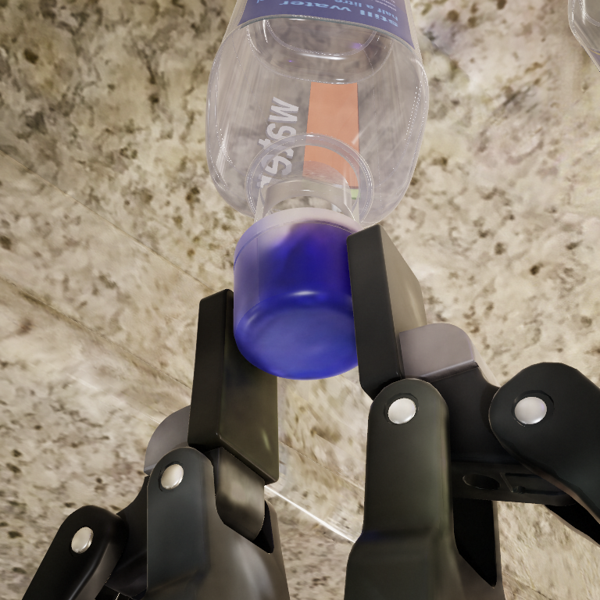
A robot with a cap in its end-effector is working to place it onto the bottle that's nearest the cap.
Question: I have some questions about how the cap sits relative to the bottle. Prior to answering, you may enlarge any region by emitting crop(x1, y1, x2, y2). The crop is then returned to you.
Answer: crop(180, 100, 450, 370)
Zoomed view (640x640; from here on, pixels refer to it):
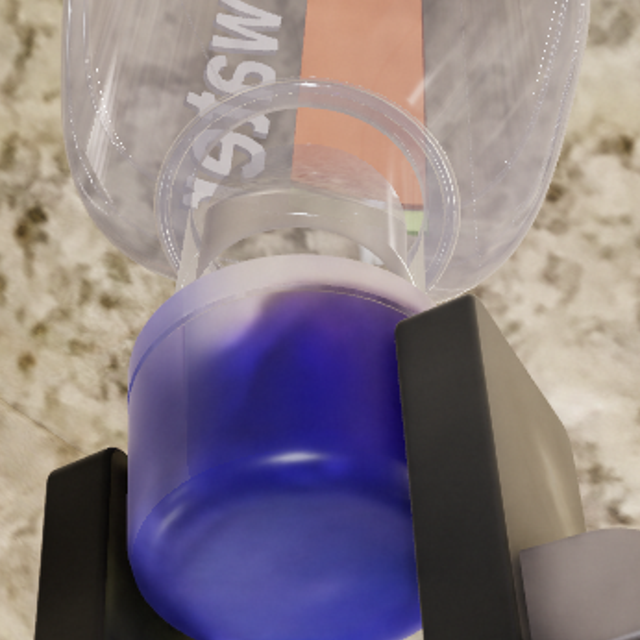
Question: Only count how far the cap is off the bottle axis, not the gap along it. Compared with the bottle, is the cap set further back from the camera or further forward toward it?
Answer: Further forward
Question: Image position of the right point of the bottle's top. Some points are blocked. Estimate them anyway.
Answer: (426, 330)
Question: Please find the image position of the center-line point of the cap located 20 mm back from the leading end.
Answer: (305, 547)
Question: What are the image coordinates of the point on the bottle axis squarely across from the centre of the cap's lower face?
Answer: (292, 401)
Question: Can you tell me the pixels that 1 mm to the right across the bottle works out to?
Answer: 10.0
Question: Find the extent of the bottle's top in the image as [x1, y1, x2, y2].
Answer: [174, 211, 423, 418]
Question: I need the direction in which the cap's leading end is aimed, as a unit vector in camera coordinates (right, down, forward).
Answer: [-0.04, -0.76, 0.65]
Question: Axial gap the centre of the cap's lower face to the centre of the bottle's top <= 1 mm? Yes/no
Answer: no
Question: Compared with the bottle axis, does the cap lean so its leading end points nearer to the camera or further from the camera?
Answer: nearer
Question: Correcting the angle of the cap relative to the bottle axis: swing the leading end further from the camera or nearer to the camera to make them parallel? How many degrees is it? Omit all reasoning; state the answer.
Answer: further, 9°
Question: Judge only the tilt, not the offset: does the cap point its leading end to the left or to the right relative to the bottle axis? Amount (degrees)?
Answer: left, 6°
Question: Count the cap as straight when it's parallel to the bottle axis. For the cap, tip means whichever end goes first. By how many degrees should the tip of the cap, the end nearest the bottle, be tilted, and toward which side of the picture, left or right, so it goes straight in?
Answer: 6° to the right
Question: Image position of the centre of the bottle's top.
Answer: (298, 320)
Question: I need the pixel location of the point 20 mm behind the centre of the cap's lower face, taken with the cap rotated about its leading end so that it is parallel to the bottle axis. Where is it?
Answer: (284, 521)
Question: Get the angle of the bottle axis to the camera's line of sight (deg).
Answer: 35°
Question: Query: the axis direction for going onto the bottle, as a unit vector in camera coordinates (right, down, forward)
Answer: [0.05, -0.65, 0.76]
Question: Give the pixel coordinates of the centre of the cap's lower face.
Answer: (295, 376)
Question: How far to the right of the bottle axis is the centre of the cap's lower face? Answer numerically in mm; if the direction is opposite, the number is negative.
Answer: 0.1
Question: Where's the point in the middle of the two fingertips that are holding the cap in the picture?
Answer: (309, 445)
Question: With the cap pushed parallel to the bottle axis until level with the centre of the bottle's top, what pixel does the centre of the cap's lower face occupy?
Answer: (301, 296)
